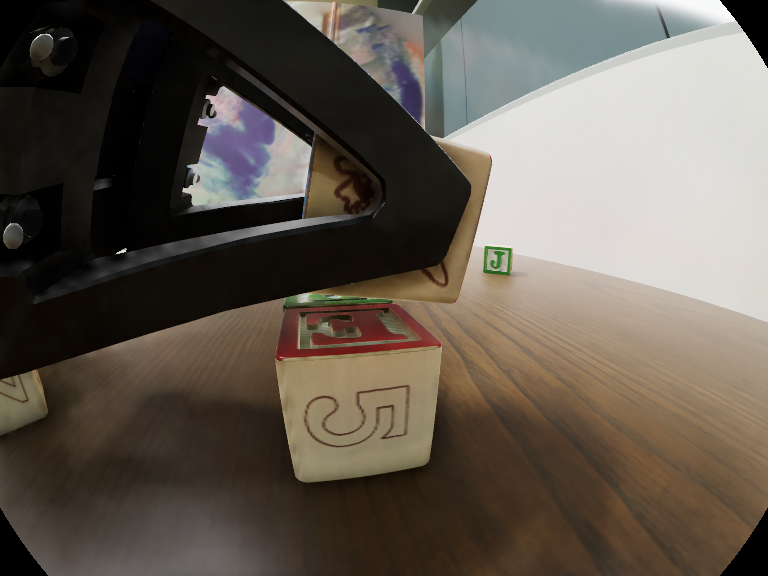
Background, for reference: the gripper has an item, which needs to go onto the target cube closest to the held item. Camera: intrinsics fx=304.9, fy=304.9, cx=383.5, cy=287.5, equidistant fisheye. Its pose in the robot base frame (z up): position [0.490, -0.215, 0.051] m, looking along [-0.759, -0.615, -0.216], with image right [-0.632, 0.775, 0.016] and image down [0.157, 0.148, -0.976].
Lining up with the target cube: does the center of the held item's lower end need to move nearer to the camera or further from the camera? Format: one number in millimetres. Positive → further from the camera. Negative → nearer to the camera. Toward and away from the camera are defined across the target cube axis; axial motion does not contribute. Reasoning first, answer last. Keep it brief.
Leading end at (366, 273), target cube at (350, 324)
Gap along the axis ≈ 10.0 mm
Pushed straight on, it lands at (366, 316)
Its miss has a component of 7.5 px further from the camera
Scale that way ≈ 1.45 px/mm
Offset = 7.5 / 1.45 = 5.2 mm
Answer: -5.2
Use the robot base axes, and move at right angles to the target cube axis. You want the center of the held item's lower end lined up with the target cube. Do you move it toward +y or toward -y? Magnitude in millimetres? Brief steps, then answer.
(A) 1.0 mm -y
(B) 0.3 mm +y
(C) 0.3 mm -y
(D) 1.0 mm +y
Move to the right ≈ -3.5 mm, along [-0.69, 0.72, 0.00]
Move further from the camera ≈ -5.1 mm, along [-0.72, -0.69, 0.00]
y: -3.5 × 0.72 + -5.1 × -0.69 = 1.0 mm
Answer: D
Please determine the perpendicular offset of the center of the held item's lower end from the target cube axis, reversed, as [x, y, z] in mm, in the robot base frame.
[6.1, 1.0, 0.0]
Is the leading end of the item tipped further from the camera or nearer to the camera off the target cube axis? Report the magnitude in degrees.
further, 10°
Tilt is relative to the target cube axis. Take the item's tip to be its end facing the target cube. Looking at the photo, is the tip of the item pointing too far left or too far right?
It's pointing too far left.
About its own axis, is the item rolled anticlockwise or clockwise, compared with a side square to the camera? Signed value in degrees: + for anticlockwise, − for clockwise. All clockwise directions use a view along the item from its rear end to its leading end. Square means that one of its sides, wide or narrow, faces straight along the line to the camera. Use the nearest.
13
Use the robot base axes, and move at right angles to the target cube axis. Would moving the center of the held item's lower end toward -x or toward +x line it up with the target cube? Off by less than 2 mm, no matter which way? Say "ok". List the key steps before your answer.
Move to the right ≈ -3.5 mm, along [-0.69, 0.72, 0.00]
Move further from the camera ≈ -5.1 mm, along [-0.72, -0.69, 0.00]
x: -3.5 × -0.69 + -5.1 × -0.72 = 6.1 mm
Answer: +x
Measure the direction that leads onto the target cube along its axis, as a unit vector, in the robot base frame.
[0.00, 0.00, -1.00]
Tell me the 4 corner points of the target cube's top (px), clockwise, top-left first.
(283, 307), (398, 301), (448, 345), (271, 359)
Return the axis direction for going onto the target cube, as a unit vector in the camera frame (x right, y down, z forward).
[-0.02, 0.98, 0.22]
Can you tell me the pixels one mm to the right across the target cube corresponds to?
4.8
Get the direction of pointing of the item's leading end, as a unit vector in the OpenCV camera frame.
[-0.18, 0.91, 0.37]
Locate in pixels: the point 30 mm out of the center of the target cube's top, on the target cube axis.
(350, 177)
